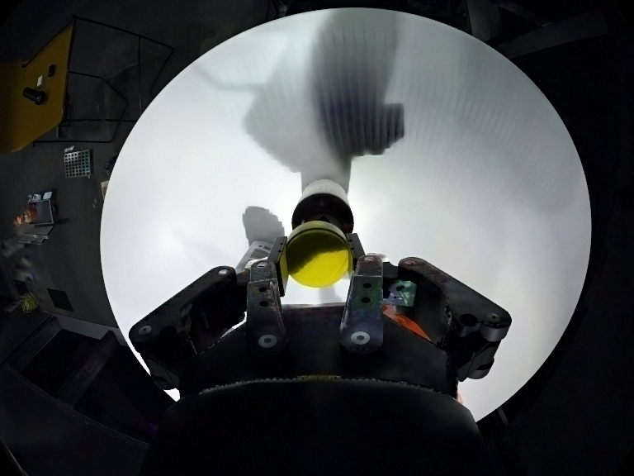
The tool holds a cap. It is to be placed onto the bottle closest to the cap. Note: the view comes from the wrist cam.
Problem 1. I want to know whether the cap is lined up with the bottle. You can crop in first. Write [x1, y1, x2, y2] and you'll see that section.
[270, 200, 370, 300]
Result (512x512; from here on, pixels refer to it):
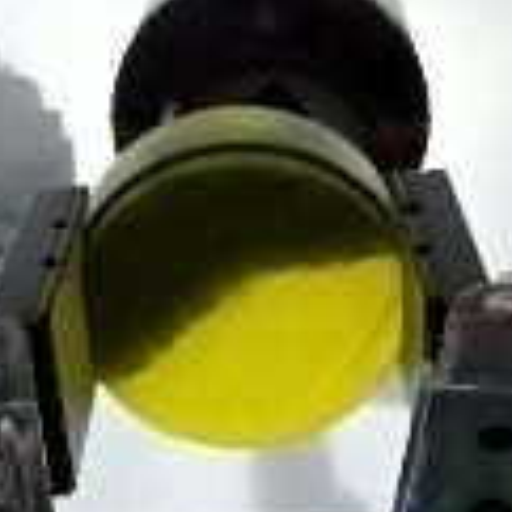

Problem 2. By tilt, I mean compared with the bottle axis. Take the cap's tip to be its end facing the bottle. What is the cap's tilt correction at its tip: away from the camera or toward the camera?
The tip needs 6° away from the camera.

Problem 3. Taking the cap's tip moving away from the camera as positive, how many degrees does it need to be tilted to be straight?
6°

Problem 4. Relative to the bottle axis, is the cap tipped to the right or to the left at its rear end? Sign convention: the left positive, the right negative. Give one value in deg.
-4

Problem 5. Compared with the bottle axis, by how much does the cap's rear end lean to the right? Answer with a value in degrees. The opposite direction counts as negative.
4

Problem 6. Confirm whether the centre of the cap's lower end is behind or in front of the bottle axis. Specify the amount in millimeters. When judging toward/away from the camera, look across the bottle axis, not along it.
3 mm behind

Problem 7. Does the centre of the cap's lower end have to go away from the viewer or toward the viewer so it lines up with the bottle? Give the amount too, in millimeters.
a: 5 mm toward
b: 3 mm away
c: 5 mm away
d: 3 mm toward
d
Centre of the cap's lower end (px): (240,254)
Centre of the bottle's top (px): (266,181)
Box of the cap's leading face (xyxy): [80, 106, 400, 385]
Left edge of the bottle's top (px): (150,172)
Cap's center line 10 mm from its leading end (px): (242,296)
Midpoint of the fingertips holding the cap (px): (241,251)
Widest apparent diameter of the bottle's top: 231 px
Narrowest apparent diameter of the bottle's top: 215 px
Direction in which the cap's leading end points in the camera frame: [-0.02, -0.46, 0.89]
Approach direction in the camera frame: [0.04, -0.36, 0.93]
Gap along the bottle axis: 19 mm
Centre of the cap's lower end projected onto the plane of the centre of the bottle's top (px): (246,197)
